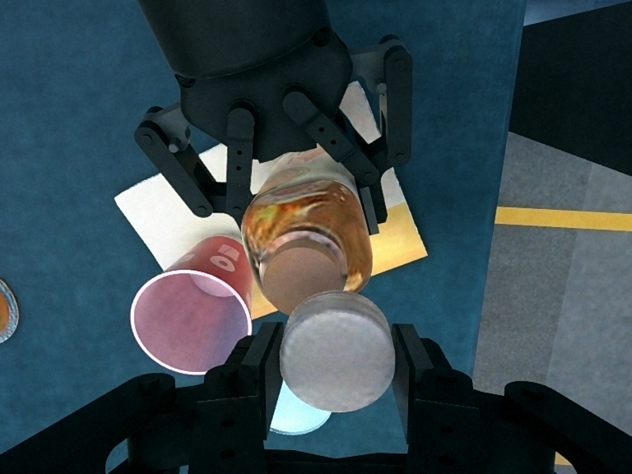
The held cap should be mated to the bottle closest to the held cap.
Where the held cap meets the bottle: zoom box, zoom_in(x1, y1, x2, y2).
zoom_in(220, 170, 460, 410)
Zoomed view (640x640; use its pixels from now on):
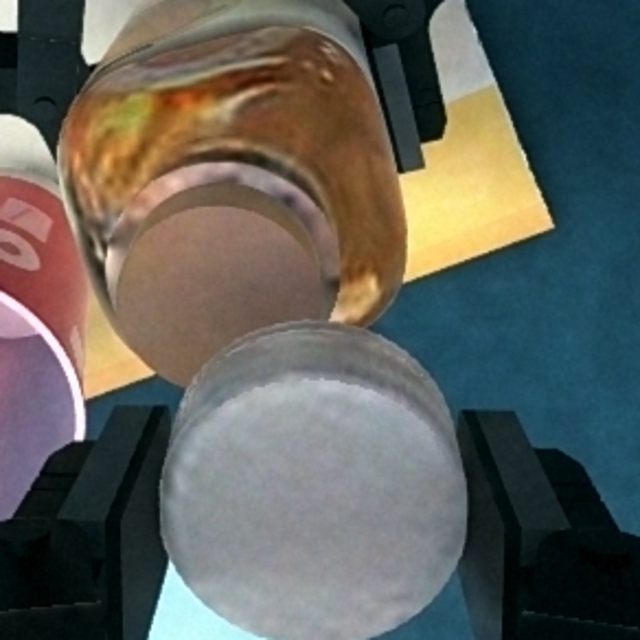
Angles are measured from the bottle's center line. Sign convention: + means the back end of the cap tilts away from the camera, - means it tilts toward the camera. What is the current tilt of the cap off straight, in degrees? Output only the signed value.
-4
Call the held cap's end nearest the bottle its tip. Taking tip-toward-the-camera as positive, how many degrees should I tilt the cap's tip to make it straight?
4 degrees
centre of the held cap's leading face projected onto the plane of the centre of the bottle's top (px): (313, 359)
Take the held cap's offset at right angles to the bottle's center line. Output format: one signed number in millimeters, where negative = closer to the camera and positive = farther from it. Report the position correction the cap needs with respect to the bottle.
-8.2
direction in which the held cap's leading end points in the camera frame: [0.05, -0.29, 0.96]
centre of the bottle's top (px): (218, 303)
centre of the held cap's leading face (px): (313, 449)
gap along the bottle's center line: 24.5 mm
